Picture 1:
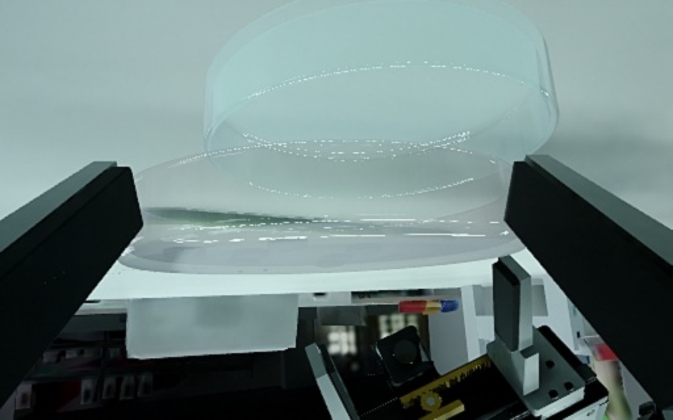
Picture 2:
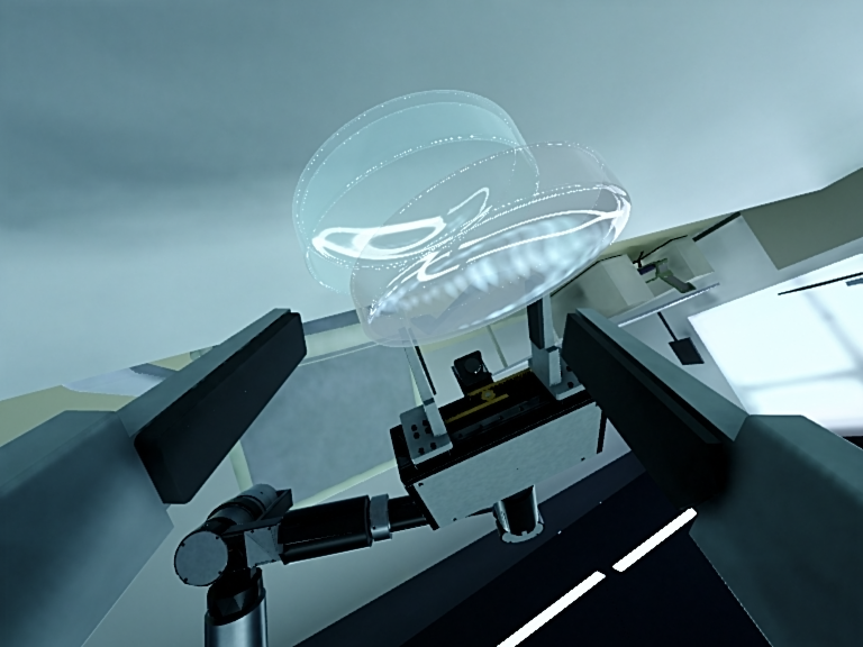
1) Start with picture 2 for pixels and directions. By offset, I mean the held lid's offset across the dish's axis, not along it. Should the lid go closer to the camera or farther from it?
Closer

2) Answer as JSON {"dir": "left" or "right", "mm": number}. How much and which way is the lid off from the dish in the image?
{"dir": "right", "mm": 15}

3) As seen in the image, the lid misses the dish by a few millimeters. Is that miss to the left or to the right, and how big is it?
To the right, 15 mm

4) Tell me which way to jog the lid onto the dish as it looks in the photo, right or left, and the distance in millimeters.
Left, 15 millimeters

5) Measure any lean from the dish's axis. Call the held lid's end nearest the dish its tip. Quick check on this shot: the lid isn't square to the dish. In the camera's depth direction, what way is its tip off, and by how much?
Away from the camera, 2°

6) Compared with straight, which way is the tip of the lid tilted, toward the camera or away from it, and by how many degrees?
Away from the camera, 2°
